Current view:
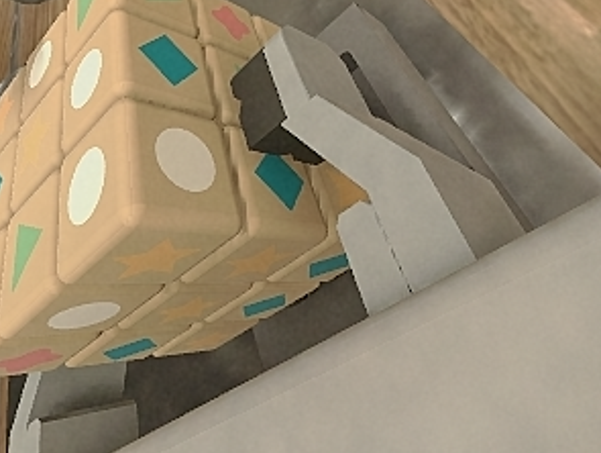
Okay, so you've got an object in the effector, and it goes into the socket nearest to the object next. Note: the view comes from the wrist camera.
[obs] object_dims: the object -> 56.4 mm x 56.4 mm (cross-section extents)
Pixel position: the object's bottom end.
(262, 183)
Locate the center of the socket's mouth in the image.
(319, 170)
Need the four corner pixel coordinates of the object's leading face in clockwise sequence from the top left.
(182, 148), (302, 36), (396, 242), (216, 350)
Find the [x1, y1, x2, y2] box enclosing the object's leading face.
[182, 36, 396, 350]
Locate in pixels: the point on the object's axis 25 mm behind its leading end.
(180, 168)
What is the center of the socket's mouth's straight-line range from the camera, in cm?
15.4 cm
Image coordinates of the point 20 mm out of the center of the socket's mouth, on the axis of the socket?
(279, 159)
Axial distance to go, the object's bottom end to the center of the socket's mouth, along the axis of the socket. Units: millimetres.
35 mm
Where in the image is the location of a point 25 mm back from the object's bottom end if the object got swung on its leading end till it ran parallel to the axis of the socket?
(185, 167)
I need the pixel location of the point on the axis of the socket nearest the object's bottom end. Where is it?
(245, 150)
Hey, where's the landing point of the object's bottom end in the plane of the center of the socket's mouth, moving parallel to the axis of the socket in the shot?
(338, 199)
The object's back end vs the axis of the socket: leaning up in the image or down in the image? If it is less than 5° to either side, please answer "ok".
ok
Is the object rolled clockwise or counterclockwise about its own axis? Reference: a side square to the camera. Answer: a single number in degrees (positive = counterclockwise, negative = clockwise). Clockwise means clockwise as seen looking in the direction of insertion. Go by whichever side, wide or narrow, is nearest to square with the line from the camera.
36.0
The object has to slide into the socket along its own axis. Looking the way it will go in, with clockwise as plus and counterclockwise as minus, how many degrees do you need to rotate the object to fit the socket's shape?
-2.9°
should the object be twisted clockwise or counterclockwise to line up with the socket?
counterclockwise
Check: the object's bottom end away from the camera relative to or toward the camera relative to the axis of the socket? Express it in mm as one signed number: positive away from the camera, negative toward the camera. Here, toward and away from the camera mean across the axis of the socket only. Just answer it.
-9
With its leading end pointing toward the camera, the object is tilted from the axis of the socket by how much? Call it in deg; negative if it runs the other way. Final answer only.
3.6
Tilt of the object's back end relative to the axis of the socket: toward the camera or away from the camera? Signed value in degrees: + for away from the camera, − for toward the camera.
3.6
